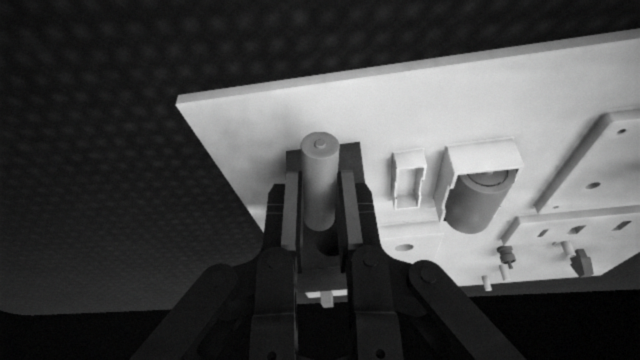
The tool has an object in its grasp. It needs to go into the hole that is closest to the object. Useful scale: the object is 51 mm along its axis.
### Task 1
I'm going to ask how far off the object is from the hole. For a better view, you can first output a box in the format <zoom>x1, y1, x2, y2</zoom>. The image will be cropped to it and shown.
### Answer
<zoom>250, 130, 390, 270</zoom>
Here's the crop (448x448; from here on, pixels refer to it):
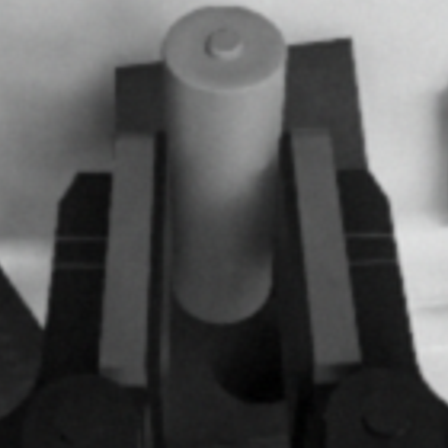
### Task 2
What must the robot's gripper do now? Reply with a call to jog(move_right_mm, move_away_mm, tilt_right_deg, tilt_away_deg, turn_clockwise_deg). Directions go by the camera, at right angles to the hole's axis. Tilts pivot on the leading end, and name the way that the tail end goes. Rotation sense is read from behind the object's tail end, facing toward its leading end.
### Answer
jog(2.9, -8.0, -11, -5, 0)
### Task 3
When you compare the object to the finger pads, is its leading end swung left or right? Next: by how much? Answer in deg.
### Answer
0°
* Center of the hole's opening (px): (263, 349)
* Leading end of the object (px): (221, 284)
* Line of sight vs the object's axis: 35°
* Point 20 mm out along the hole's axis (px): (245, 294)
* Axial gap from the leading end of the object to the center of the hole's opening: 10.1 mm
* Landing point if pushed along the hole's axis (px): (231, 311)
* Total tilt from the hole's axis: 13°
